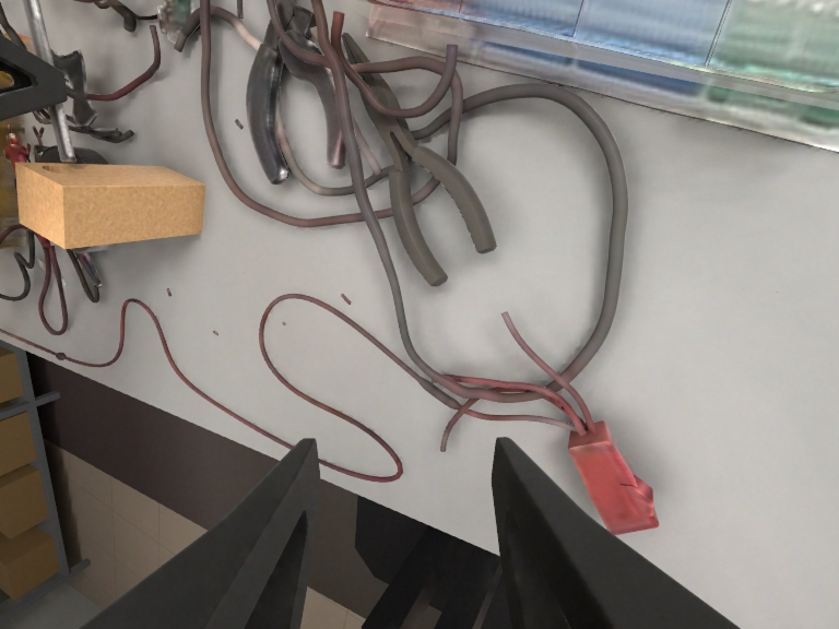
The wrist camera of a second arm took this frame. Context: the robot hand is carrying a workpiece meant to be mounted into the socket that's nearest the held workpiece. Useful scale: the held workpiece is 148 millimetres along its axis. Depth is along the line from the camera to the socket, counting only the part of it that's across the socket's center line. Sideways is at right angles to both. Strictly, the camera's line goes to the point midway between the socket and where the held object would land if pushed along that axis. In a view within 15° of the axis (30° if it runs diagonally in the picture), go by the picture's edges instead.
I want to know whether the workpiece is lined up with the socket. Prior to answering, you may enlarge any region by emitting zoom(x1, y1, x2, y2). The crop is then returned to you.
zoom(10, 70, 120, 180)
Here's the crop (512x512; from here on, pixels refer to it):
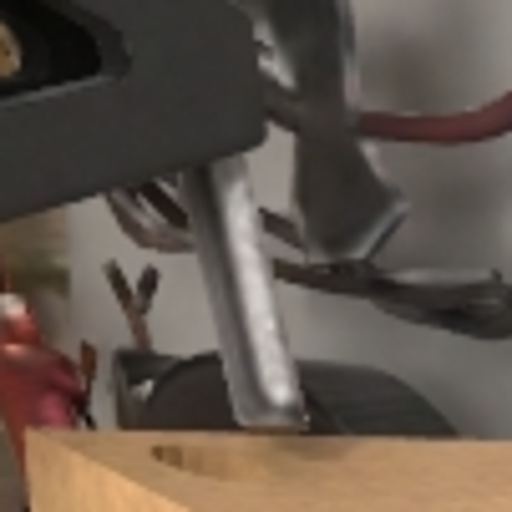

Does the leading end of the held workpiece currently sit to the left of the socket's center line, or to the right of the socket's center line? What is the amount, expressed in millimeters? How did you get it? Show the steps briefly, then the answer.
Leading end at (274, 434), socket at (209, 463)
Gap along the axis ≈ 2.7 mm
Pushed straight in, it lands at (275, 456)
Its miss has a component of 67.1 px right
Scale that way ≈ 10.62 px/mm
Offset = 67.1 / 10.62 = 6.3 mm
Answer: right, 6.3 mm

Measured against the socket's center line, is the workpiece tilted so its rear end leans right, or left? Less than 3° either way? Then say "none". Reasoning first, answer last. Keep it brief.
Leading end at (274, 434)
20 mm back along its center line: (233, 256)
If it were straight, that would be at (269, 262)
The difference has a component of 36.8 px left
At about 10.85 px/mm, that's 36.8 / 10.85 = 3.4 mm
Its rear end leans asin(3.4 / 20) = 10° that way, so its leading end points right
Answer: left

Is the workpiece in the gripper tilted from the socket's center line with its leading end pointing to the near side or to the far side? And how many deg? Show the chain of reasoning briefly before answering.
If it were straight, the workpiece would be seen about 77° from end-on
It's seen about 84° from end-on
Its rear end leans 84 - 77 = 7° to the far side, so its leading end points to the near side
Answer: near side, 7°

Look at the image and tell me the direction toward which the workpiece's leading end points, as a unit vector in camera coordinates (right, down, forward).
[-0.05, 0.92, 0.39]
